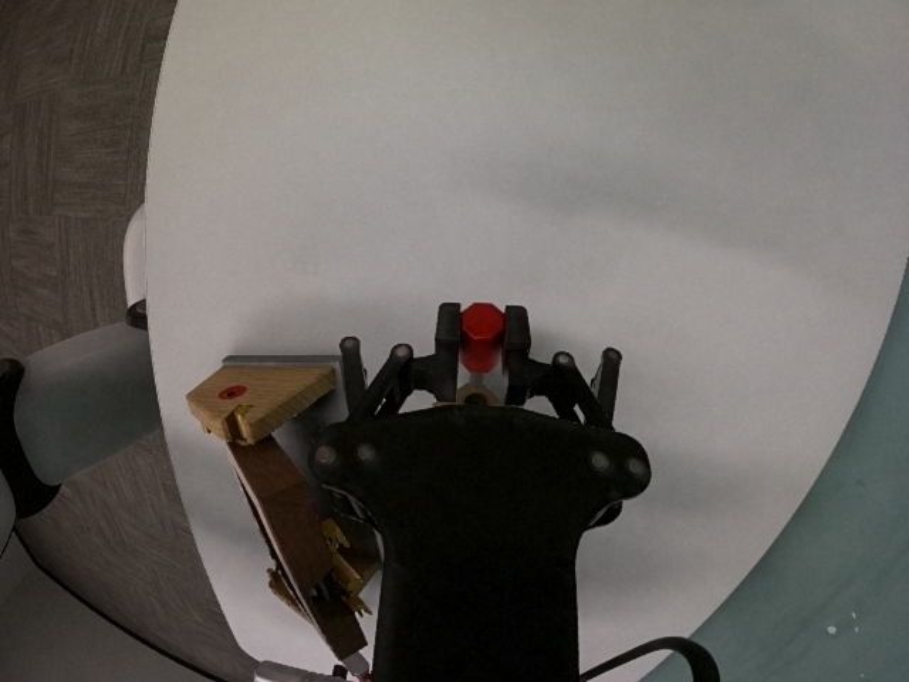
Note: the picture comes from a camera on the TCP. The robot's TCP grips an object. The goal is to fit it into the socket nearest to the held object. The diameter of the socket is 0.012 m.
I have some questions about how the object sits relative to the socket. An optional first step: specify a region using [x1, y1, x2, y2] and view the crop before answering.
[410, 300, 560, 450]
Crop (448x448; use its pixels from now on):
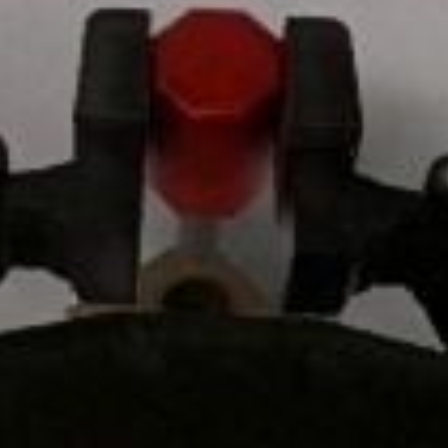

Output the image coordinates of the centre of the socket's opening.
(196, 306)

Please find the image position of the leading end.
(197, 247)

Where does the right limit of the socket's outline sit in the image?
(231, 304)

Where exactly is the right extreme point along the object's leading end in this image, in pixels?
(219, 247)

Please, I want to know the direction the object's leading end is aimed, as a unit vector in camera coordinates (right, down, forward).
[0.00, 0.49, 0.87]

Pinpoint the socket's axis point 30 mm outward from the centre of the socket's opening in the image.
(189, 192)

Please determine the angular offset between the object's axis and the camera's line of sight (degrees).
23°

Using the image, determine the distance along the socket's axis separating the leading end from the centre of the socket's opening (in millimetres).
22.5 mm

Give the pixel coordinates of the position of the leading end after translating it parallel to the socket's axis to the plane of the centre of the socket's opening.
(201, 329)

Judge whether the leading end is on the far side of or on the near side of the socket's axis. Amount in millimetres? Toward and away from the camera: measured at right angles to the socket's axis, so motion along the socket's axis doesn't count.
Near side, 4.9 mm

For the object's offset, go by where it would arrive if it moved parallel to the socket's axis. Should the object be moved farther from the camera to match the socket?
Yes

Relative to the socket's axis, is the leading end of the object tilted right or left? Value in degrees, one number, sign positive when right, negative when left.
-4

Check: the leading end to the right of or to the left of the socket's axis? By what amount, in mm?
Right, 0.7 mm

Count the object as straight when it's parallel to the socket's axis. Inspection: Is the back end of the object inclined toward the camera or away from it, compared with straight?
The back end is inclined 15° toward the camera.

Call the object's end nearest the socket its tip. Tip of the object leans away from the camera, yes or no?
Yes

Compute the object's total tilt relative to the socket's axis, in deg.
15°
